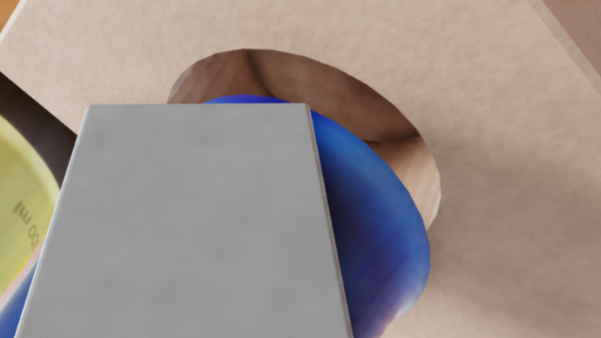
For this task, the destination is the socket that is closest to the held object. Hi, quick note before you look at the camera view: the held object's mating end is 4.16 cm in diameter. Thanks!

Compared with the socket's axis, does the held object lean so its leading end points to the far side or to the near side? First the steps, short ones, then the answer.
Leading end at (285, 224)
10 mm back along its center line: (250, 270)
If it were straight, that would be at (257, 280)
The difference has a component of 4.4 px to the near side
At about 3.38 px/mm, that's 4.4 / 3.38 = 1.3 mm
Its rear end leans asin(1.3 / 10) = 7° that way, so its leading end points to the far side
=> far side

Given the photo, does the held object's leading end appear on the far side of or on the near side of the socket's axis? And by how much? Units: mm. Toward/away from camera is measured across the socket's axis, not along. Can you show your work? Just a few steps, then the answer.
Leading end at (285, 224), socket at (293, 167)
Gap along the axis ≈ 13.5 mm
Pushed straight in, it lands at (317, 157)
Its miss has a component of 19.5 px to the near side
Scale that way ≈ 3.94 px/mm
Offset = 19.5 / 3.94 = 4.9 mm
=> 4.9 mm to the near side

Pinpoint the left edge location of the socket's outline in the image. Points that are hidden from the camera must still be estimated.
(165, 105)

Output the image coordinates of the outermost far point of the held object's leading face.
(246, 293)

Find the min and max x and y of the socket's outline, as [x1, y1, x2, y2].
[166, 49, 441, 255]

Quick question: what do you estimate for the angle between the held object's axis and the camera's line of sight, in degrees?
51

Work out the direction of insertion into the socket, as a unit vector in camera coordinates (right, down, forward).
[0.41, -0.75, 0.51]

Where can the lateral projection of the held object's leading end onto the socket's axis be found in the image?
(261, 232)
